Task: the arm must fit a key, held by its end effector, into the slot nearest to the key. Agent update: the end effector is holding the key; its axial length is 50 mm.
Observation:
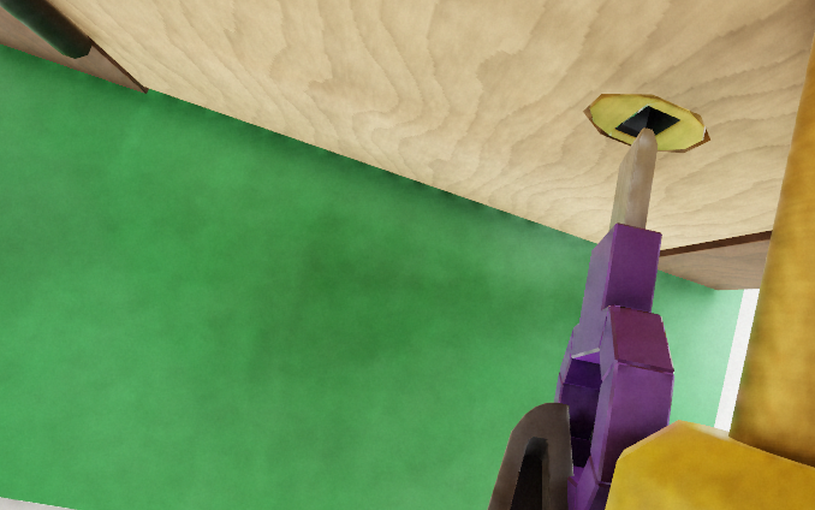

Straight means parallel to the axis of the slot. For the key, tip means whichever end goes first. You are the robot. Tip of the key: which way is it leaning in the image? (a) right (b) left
b
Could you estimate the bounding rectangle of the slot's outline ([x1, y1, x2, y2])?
[619, 108, 677, 138]
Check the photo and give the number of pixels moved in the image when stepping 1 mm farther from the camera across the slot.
2.7
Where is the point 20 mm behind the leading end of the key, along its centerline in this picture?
(618, 275)
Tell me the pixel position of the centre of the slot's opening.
(645, 124)
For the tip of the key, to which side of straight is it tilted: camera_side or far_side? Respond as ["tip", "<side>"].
["tip", "far_side"]
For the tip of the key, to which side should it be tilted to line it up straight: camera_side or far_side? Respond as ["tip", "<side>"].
["tip", "camera_side"]
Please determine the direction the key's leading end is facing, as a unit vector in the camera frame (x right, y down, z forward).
[0.19, -0.95, 0.26]
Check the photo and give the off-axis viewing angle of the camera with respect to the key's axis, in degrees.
62
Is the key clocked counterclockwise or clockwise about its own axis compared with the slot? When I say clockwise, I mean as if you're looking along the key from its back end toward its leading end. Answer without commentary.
Counterclockwise
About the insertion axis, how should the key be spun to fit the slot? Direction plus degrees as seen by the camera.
CW 12°
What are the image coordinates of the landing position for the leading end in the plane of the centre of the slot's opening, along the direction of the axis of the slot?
(651, 100)
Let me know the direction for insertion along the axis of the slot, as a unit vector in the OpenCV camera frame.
[0.28, -0.95, 0.15]
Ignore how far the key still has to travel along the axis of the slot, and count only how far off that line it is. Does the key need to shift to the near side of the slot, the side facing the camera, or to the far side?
far
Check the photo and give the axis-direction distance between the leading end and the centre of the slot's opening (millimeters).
6
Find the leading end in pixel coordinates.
(640, 139)
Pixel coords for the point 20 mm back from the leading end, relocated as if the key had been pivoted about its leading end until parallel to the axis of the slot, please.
(603, 275)
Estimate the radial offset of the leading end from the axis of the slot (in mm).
8
